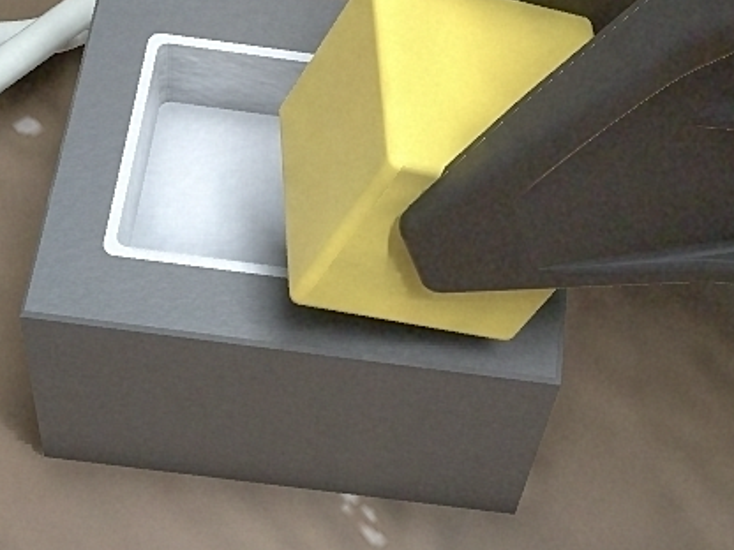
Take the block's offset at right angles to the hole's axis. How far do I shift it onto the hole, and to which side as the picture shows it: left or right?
14.8 mm to the left
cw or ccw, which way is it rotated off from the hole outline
ccw
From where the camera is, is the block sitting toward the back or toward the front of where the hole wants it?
front
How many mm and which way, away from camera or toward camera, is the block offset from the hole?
11.7 mm toward the camera.
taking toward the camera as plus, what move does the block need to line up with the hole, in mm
-11.7 mm
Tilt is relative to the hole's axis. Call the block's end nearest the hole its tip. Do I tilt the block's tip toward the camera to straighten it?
No.
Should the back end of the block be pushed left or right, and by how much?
Left, 20°
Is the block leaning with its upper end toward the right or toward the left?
Its upper end is leaning toward the right.
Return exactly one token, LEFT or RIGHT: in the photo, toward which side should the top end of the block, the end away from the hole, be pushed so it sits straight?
LEFT
